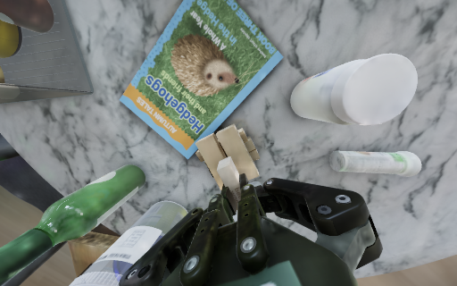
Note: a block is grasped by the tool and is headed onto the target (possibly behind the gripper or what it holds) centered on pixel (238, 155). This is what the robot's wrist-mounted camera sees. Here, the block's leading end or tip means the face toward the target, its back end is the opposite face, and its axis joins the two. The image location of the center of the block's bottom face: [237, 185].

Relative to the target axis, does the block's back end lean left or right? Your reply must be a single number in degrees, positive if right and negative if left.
1

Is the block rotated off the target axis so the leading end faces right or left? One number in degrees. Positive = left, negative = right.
1

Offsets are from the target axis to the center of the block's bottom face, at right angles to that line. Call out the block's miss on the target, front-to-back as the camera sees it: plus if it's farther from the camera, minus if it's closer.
+31.3 mm

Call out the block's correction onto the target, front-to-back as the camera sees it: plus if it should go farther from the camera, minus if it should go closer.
-31.3 mm

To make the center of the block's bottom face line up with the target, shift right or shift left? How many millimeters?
right, 0.4 mm

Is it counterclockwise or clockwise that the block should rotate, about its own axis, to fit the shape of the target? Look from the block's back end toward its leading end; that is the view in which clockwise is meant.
counterclockwise

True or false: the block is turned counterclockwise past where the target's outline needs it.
False
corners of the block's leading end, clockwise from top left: [218, 160], [230, 155], [255, 207], [244, 211]
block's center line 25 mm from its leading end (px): [237, 197]
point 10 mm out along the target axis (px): [238, 159]
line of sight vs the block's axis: 30 deg
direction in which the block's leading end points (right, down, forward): [0.05, -0.21, 0.98]

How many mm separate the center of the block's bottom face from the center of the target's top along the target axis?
Hard to tell from this far: roughly 12 to 30 mm. A closer look would settle it.
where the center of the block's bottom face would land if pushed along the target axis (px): [237, 177]
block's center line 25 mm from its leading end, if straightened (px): [237, 198]
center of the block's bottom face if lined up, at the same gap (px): [238, 161]
